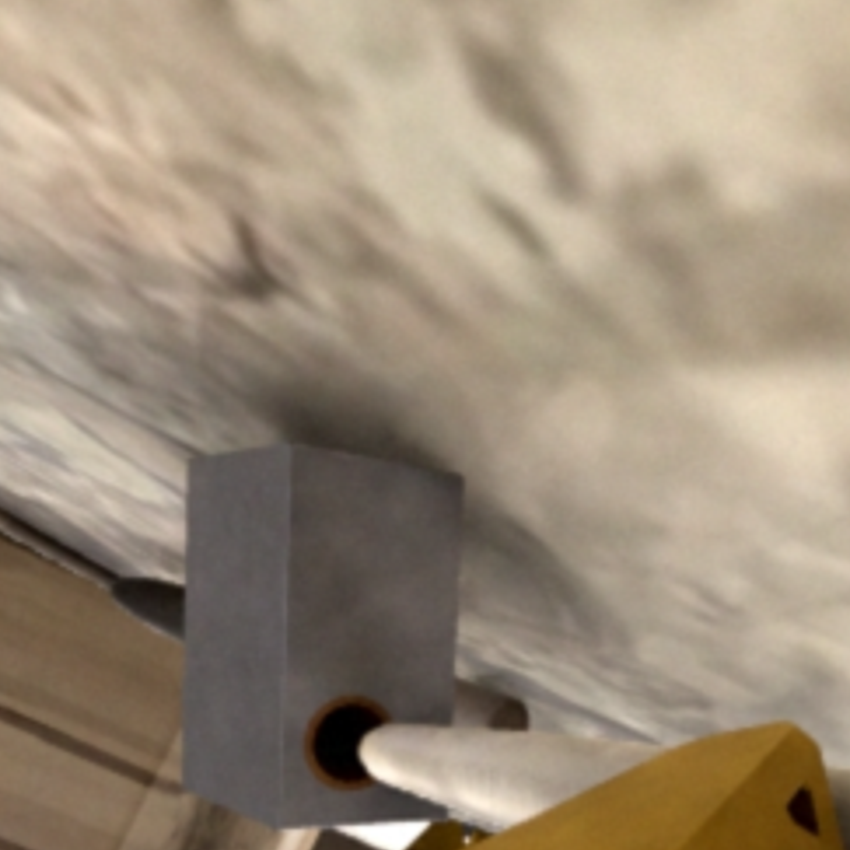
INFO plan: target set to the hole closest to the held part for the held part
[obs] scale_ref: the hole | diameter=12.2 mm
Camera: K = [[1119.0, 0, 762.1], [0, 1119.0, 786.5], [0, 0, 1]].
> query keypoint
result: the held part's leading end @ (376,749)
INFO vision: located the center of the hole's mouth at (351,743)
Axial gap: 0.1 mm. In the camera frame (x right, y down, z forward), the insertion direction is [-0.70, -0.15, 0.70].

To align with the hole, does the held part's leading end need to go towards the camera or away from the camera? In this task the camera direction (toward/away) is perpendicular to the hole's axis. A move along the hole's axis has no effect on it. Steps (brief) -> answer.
Leading end at (376,749), hole at (351,743)
Gap along the axis ≈ 0.1 mm
Pushed straight in, it lands at (376,749)
Its miss has a component of 25.1 px away from the camera
Scale that way ≈ 6.1 px/mm
Offset = 25.1 / 6.1 = 4.1 mm
Answer: Towards
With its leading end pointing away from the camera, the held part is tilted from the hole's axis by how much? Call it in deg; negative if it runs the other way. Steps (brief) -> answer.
Leading end at (376,749)
50 mm back along its center line: (568,793)
If it were straight, that would be at (559,799)
The difference has a component of 7.3 px away from the camera
At about 6.5 px/mm, that's 7.3 / 6.5 = 1.1 mm
Its rear end leans asin(1.1 / 50) = 1° that way, so its leading end points towards the camera
Answer: -1
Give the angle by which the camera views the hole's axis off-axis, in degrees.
26°
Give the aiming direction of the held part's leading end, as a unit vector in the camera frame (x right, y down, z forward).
[-0.72, -0.13, 0.68]
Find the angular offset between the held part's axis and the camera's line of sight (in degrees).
28°
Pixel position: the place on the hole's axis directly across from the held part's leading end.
(352,743)
